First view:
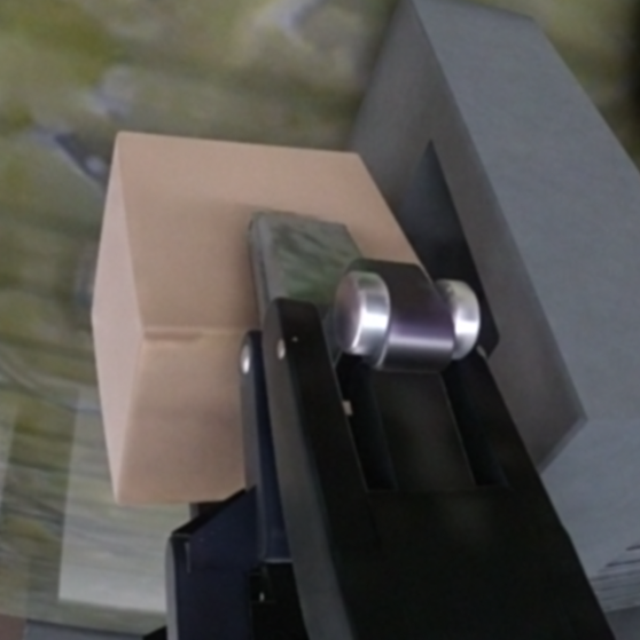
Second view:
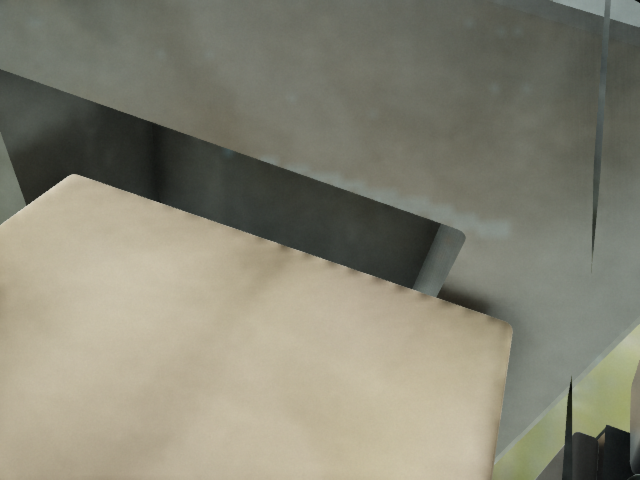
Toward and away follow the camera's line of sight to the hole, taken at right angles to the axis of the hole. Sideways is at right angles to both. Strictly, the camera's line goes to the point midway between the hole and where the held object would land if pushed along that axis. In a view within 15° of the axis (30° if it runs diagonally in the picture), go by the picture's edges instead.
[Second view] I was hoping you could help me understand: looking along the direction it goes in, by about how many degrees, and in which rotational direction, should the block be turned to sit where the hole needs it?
3.8° clockwise

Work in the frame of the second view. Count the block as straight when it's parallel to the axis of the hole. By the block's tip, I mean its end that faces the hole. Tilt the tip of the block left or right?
Left

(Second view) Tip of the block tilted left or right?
Right

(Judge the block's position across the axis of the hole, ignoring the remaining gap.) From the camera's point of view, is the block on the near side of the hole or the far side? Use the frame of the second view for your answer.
The far side.

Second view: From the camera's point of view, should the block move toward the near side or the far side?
Toward the near side.

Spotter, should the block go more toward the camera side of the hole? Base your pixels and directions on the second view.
Yes

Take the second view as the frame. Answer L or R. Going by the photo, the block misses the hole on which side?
R

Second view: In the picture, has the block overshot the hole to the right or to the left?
It has overshot to the right.

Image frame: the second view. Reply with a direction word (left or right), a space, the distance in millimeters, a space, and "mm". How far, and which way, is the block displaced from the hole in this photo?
right 13.6 mm

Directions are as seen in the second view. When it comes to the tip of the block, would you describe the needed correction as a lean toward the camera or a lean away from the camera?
Toward

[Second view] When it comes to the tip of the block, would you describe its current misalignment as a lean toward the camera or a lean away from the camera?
Away

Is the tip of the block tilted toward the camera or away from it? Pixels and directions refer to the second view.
away
